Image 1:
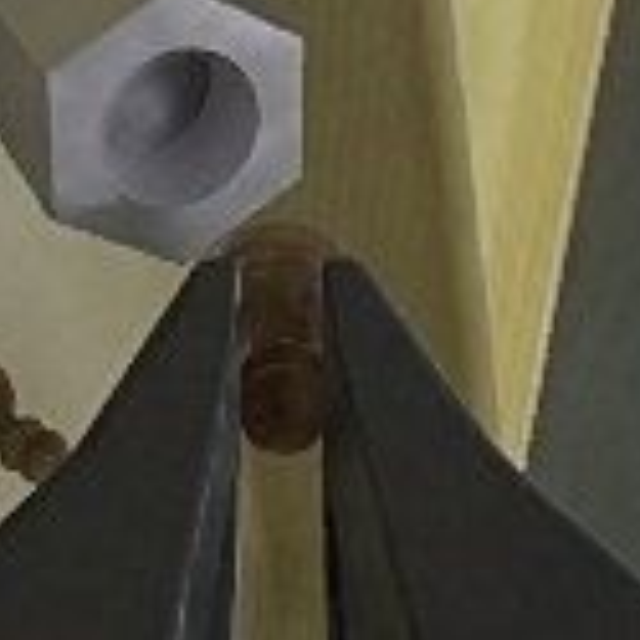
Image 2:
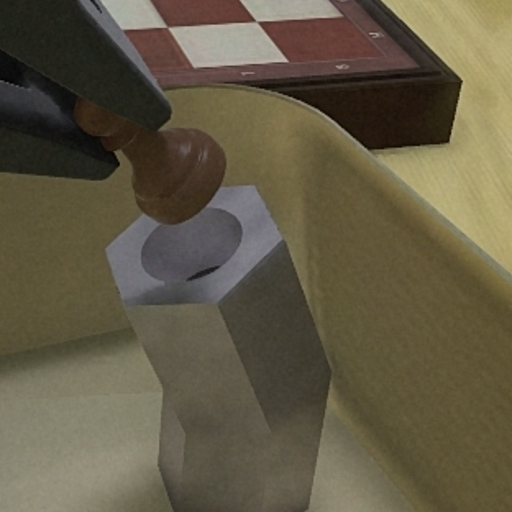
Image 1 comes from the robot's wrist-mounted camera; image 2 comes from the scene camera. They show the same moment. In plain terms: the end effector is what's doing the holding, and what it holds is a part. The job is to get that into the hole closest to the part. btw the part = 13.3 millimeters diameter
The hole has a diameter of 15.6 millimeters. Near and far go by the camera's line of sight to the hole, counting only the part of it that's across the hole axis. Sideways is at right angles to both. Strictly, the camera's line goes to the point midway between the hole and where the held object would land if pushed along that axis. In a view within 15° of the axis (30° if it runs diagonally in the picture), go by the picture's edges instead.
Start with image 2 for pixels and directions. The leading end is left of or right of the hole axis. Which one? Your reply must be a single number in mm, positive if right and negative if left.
2.9

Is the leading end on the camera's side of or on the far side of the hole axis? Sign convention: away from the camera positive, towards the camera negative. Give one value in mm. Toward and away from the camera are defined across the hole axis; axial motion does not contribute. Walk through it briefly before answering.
Image 2: leading end at (188, 184), hole at (190, 243)
Image 1: leading end at (279, 289), hole at (180, 128)
Let g be the gap along the axis, d the offset away from image 2's camera, and s the offset to the right in image 2
s ≈ 2.9 mm
In image 2 it looks 7.3 mm out along the axis: 0.78 g + 0.63 d - 0.01 s = 7.3
In image 1 it looks 15.5 mm out along the axis: 0.5 g - 0.68 d + 0.54 s = 15.5
Solving: g = 16.3 mm, d = -8.5 mm
=> -8.5

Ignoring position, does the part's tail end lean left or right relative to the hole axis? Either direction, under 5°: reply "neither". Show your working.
Leading end at (188, 184)
10 mm back along its center line: (138, 142)
If it were straight, that would be at (164, 124)
The difference has a component of 31.5 px left
At about 7.94 px/mm, that's 31.5 / 7.94 = 4.0 mm
Its tail end leans asin(4.0 / 10) = 24° that way, so its leading end points right
=> Left

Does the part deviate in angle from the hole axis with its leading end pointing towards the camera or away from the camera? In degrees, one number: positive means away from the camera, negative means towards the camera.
1
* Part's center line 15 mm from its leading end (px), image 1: (279, 390)
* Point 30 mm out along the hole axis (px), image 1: (318, 278)
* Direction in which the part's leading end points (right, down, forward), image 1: [0.01, -0.33, 0.94]
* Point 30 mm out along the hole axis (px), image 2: (120, 78)
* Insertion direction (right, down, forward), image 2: [0.33, 0.70, 0.63]
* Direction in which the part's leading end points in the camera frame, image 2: [0.67, 0.48, 0.57]
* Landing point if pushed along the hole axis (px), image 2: (224, 271)
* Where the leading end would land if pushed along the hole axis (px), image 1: (209, 208)

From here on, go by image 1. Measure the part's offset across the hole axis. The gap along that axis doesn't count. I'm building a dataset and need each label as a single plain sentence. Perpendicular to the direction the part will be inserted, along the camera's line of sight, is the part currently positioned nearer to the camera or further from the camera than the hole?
It is positioned further from the camera.
